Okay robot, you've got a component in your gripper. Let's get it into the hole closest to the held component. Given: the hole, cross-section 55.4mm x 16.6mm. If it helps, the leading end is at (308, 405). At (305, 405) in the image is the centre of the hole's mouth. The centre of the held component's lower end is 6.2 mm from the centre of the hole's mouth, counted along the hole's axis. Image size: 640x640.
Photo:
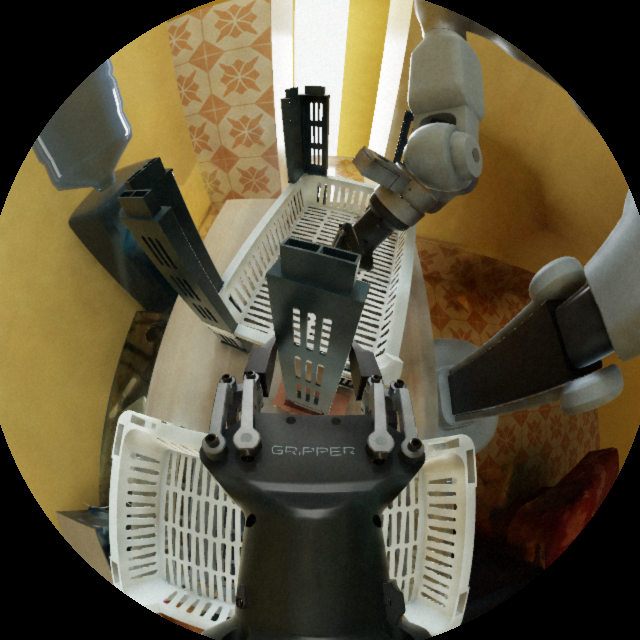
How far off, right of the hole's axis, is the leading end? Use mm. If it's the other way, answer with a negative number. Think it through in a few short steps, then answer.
Leading end at (308, 405), hole at (305, 405)
Gap along the axis ≈ 6.2 mm
Pushed straight in, it lands at (308, 406)
Its miss has a component of 3.5 px right
Scale that way ≈ 0.76 px/mm
Offset = 3.5 / 0.76 = 4.6 mm
Answer: 4.6

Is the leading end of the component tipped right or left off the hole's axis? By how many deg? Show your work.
Leading end at (308, 405)
50 mm back along its center line: (309, 392)
If it were straight, that would be at (308, 401)
The difference has a component of 1.4 px right
At about 0.91 px/mm, that's 1.4 / 0.91 = 1.5 mm
Its upper end leans asin(1.5 / 50) = 2° that way, so its leading end points left
Answer: left, 2°

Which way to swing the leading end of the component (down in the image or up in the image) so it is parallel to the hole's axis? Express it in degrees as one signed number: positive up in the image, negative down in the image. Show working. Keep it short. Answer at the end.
Leading end at (308, 405)
50 mm back along its center line: (309, 392)
If it were straight, that would be at (308, 401)
The difference has a component of 9.3 px up in the image
At about 0.89 px/mm, that's 9.3 / 0.89 = 10.4 mm
Its upper end leans asin(10.4 / 50) = 12° that way, so its leading end points down in the image
Answer: 12

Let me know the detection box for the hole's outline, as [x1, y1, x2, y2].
[283, 393, 327, 418]

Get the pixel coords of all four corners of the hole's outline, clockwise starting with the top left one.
(288, 393), (327, 406), (323, 418), (283, 404)

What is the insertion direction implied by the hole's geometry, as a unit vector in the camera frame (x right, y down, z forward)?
[-0.03, 0.45, 0.89]

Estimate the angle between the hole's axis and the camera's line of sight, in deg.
6°

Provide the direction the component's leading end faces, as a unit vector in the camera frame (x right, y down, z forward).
[-0.06, 0.63, 0.78]

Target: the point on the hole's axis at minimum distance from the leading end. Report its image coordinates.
(305, 405)
